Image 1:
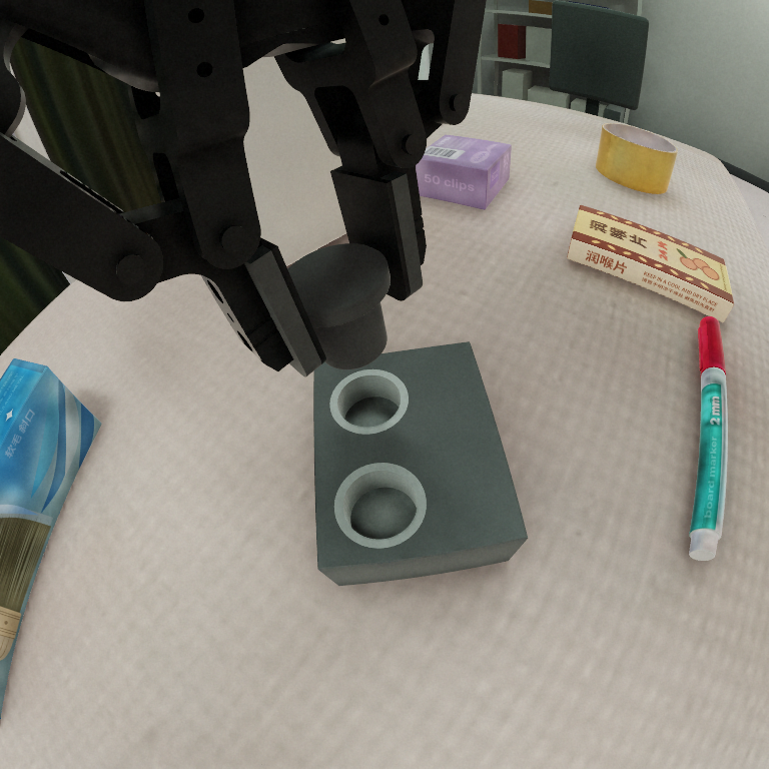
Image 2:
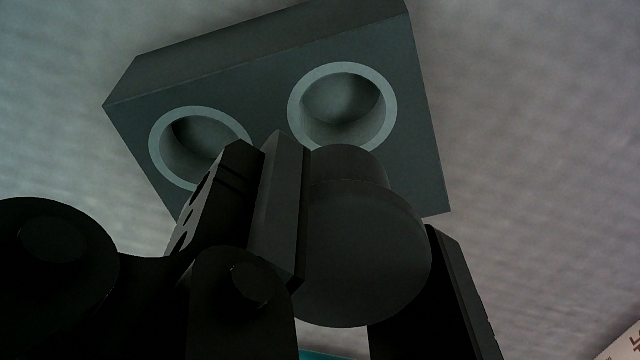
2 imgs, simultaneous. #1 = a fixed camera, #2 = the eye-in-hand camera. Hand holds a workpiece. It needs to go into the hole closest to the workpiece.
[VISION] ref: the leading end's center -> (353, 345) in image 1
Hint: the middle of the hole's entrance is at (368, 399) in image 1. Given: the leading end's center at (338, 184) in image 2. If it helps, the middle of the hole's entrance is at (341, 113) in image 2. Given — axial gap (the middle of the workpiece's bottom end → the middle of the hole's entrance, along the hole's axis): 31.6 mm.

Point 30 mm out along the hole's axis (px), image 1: (357, 344)
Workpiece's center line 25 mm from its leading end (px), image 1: (332, 280)
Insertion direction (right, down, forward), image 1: [0.09, 0.61, 0.79]
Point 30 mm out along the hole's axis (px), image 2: (347, 180)
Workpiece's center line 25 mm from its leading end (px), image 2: (343, 259)
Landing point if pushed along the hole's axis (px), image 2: (334, 112)
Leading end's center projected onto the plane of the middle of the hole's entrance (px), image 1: (367, 404)

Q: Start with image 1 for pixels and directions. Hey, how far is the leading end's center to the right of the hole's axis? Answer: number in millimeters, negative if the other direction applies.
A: -1.0

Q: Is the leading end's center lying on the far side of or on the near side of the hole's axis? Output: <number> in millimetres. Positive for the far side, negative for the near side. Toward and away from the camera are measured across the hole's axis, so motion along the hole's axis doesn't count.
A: -1.7

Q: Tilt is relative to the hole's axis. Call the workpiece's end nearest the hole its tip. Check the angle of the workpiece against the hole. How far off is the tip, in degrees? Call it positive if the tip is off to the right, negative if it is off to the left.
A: +4°

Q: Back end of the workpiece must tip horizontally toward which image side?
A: Right

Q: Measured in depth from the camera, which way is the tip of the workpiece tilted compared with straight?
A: Toward the camera

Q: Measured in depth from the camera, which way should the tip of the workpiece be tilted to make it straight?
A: Away from the camera
